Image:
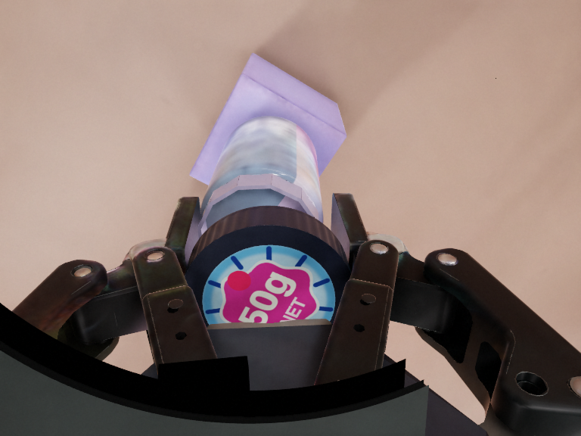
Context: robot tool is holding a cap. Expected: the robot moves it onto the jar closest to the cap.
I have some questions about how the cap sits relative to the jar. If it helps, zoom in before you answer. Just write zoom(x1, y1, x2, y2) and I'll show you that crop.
zoom(170, 120, 440, 390)
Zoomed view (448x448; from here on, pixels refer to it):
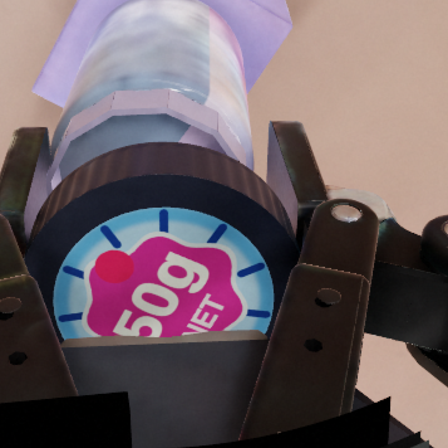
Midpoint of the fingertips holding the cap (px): [164, 160]
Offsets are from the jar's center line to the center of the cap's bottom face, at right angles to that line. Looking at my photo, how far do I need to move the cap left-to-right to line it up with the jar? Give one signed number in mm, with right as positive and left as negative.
-4.5 mm
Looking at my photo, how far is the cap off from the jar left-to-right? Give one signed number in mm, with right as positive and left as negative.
+4.5 mm
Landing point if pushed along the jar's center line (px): [168, 198]
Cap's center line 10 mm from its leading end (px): [163, 293]
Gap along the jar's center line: 0.0237 m
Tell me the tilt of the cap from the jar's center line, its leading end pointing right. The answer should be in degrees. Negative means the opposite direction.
-3
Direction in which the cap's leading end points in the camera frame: [-0.04, -0.42, 0.90]
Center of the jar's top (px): [148, 199]
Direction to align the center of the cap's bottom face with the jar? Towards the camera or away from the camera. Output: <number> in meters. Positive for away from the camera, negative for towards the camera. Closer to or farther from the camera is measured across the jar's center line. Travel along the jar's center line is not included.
0.0007
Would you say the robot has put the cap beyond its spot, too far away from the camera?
No
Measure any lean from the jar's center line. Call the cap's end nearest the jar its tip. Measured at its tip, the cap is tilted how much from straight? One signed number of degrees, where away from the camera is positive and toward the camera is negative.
+4°
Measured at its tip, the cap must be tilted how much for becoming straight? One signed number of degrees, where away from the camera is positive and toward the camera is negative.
-4°
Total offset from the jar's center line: 0.0046 m
